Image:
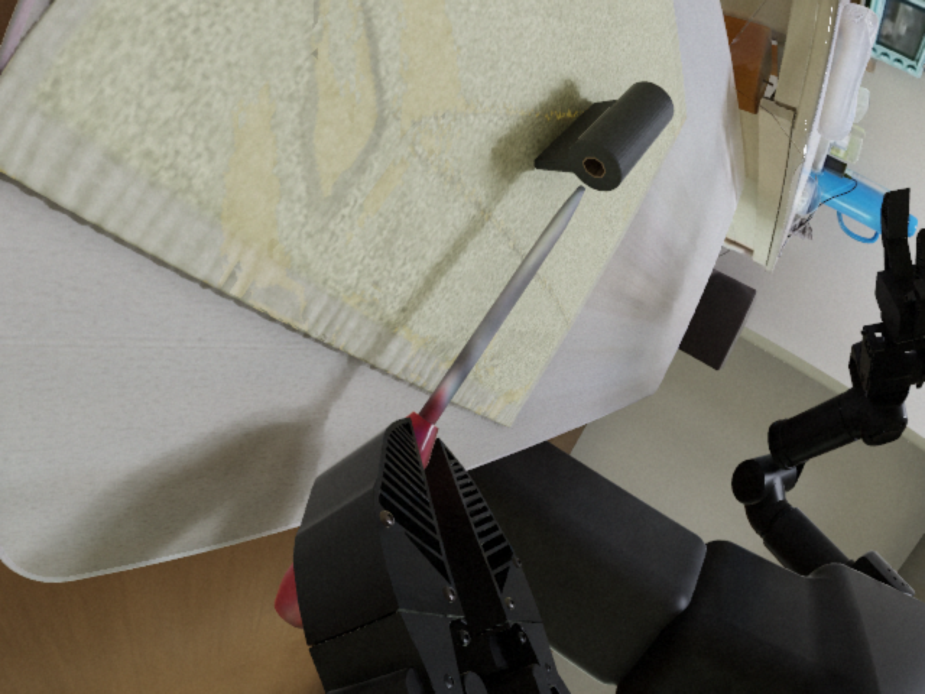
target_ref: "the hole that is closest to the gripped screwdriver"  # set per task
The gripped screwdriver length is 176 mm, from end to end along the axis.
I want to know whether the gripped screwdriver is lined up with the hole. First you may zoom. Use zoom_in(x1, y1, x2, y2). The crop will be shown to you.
zoom_in(480, 120, 630, 270)
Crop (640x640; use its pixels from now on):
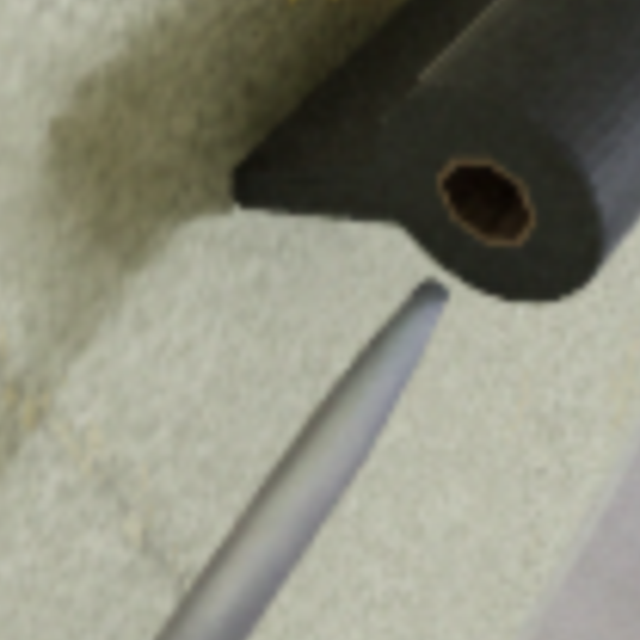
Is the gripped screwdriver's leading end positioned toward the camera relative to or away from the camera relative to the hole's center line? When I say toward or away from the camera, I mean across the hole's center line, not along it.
away
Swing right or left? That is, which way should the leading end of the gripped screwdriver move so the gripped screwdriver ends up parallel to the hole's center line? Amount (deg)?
right, 6°
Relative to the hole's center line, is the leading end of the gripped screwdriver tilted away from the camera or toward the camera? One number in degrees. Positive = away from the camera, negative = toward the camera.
-5
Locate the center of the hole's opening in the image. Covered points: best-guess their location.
[486, 200]
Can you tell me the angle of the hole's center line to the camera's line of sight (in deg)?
48°
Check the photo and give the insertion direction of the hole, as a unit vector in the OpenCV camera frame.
[0.62, -0.74, 0.26]
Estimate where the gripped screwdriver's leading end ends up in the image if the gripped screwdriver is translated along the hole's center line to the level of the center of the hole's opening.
[451, 270]
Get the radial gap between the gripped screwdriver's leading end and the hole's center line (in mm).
10 mm
